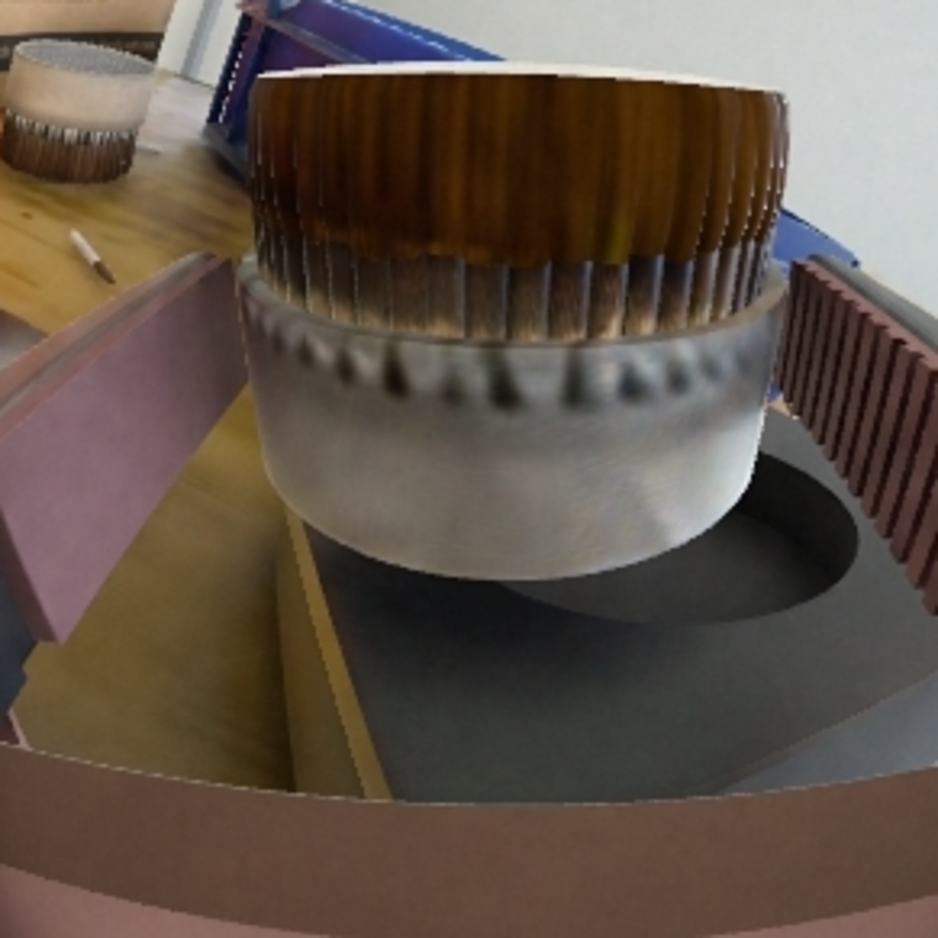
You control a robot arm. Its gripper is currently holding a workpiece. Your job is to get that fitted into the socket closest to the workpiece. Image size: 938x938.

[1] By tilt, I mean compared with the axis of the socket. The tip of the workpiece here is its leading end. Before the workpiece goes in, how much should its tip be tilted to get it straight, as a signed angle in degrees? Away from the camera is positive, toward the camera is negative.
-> -10°

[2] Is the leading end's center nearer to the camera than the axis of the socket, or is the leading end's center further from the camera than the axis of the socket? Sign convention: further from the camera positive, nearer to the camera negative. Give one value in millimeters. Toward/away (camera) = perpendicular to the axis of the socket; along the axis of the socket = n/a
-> -14.9

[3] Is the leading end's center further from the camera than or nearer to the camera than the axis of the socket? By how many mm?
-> 14.9 mm nearer
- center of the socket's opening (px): (645, 498)
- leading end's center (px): (508, 418)
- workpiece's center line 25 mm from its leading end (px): (512, 275)
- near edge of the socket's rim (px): (659, 624)
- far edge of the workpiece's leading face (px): (532, 328)
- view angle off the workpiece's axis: 61 deg
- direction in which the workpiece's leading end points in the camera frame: [-0.03, 0.86, 0.51]
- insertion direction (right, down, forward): [-0.04, 0.93, 0.35]
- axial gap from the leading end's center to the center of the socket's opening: 19.7 mm
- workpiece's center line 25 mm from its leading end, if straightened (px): (513, 269)
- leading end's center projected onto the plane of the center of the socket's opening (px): (505, 523)
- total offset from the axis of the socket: 29.8 mm
